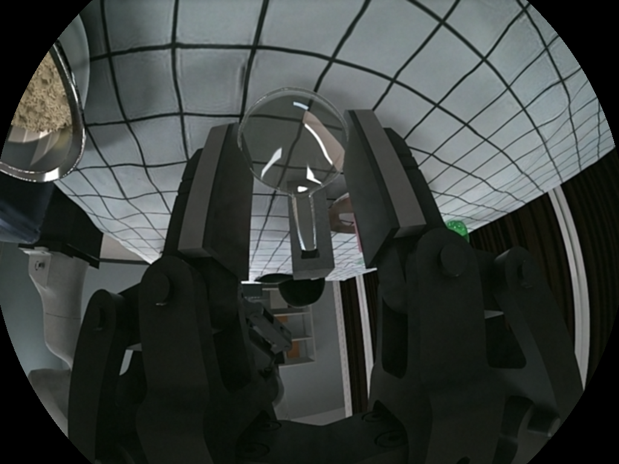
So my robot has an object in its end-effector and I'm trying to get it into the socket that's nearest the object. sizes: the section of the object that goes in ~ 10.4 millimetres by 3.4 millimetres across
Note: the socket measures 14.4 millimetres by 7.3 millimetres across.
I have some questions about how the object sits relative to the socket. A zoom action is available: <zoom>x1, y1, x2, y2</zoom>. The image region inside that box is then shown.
<zoom>260, 200, 360, 300</zoom>
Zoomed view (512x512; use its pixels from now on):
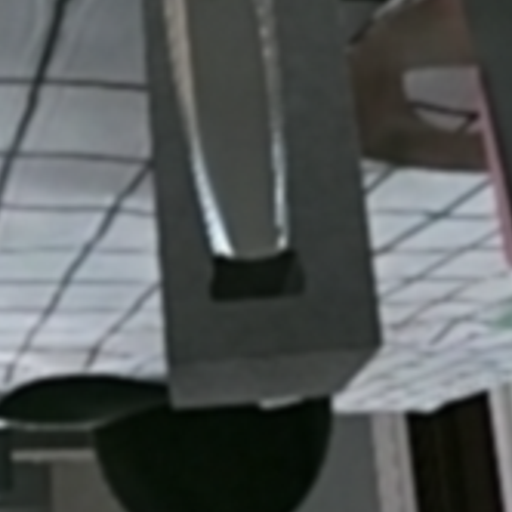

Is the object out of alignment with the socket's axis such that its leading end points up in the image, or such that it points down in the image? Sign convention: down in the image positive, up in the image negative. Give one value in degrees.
0

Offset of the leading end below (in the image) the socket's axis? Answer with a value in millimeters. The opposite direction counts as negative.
-3.0

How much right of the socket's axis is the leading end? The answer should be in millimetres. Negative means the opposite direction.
-0.9

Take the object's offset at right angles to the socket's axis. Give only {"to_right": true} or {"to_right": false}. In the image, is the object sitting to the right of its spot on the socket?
{"to_right": false}

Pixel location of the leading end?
(251, 249)

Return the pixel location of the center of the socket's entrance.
(256, 275)

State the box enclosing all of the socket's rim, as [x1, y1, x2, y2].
[209, 249, 305, 302]

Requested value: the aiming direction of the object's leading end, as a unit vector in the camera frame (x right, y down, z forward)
[0.03, 0.34, 0.94]

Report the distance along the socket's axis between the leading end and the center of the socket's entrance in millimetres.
Unclear from nearly end-on: roughly 0 to 8 mm. A side view would help.

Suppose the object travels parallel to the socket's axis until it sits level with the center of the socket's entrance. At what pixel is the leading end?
(250, 255)

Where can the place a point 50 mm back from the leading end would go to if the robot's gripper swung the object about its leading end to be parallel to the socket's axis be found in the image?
(274, 122)
